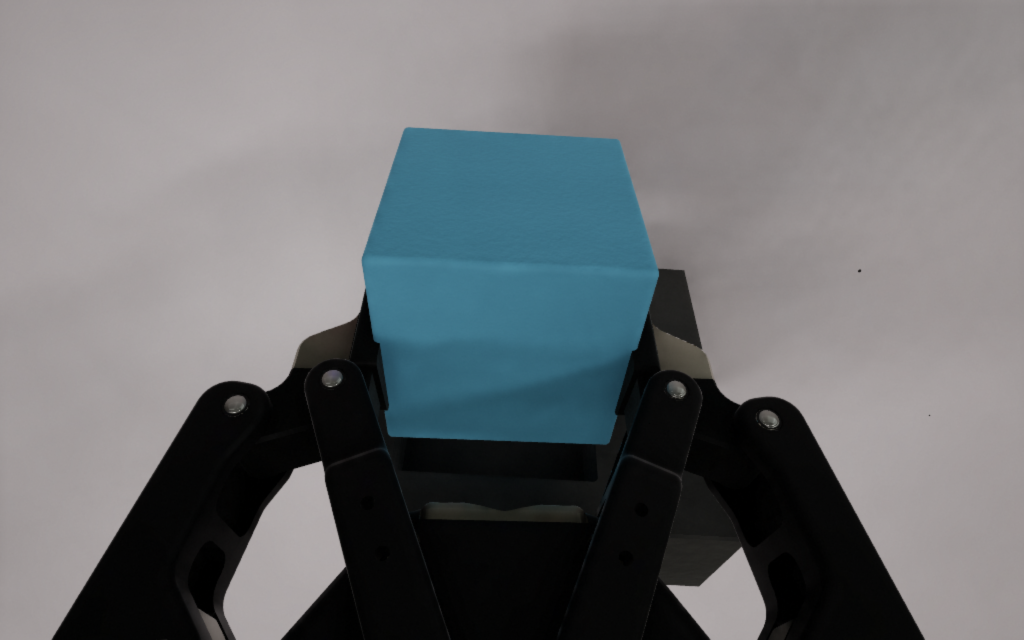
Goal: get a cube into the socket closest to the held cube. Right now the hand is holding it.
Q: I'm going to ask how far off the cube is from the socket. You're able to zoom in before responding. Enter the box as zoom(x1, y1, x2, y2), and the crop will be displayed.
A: zoom(200, 80, 760, 640)
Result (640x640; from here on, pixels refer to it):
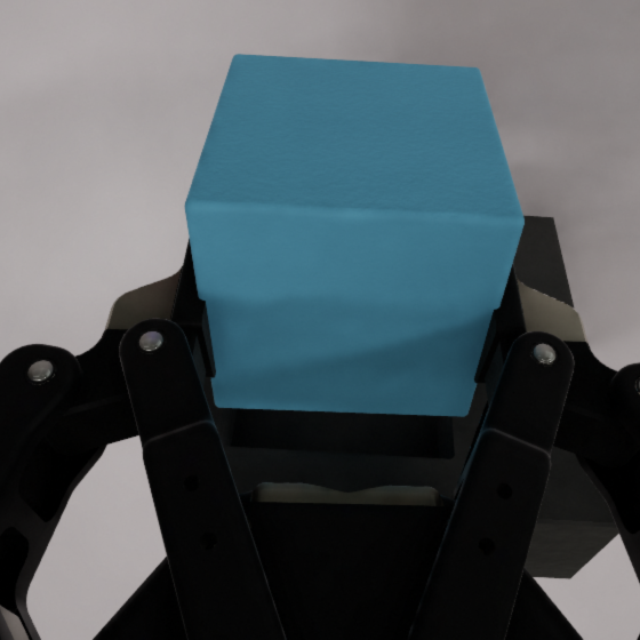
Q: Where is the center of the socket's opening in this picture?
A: (341,351)
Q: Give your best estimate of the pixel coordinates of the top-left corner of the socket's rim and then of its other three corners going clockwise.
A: (250,263), (442,275), (454,459), (216,445)
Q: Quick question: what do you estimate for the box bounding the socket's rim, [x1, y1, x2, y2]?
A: [216, 263, 454, 459]
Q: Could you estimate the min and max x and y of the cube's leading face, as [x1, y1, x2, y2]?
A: [214, 242, 468, 419]
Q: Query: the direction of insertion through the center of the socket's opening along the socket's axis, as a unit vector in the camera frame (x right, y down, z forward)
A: [-0.06, 0.64, 0.76]
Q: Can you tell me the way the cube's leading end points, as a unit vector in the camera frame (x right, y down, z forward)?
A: [-0.06, 0.73, 0.68]
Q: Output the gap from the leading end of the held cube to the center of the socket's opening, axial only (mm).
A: 20.4 mm
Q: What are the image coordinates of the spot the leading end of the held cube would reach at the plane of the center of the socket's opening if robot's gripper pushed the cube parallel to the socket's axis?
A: (341,361)
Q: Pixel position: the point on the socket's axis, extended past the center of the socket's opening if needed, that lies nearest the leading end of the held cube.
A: (345,309)
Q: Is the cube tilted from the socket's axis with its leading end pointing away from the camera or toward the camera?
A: toward
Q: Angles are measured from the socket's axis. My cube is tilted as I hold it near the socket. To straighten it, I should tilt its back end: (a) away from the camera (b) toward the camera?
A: b
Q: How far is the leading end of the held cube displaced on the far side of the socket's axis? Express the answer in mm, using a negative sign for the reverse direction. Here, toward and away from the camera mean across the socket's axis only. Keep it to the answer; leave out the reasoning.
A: -3.6
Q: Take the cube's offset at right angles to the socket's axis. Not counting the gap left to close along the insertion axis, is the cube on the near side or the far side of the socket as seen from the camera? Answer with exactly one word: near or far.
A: near
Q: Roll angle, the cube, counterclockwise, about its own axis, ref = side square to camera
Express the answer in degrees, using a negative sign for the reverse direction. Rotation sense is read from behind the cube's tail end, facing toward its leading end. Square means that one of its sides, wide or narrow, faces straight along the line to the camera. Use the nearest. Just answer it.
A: 2
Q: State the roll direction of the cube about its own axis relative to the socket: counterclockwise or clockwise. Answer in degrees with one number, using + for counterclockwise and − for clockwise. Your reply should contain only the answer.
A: 1
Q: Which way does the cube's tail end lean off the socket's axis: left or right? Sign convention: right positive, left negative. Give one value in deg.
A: -1
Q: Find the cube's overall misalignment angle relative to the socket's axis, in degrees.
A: 7°
